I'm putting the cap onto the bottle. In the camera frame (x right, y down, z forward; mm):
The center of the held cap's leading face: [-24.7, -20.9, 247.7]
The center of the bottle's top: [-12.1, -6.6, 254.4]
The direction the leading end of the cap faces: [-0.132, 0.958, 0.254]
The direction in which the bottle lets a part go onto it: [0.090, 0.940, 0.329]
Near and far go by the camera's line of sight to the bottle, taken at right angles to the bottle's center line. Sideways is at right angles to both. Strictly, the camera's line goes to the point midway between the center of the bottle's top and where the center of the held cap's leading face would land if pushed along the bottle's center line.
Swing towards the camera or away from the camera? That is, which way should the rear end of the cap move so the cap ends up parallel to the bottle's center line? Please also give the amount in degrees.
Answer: 3° towards

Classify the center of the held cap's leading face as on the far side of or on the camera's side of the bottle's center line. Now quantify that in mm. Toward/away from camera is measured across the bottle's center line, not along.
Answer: 0 mm

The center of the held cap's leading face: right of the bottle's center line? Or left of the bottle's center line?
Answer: left

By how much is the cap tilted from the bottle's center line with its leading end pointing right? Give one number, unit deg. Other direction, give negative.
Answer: -13
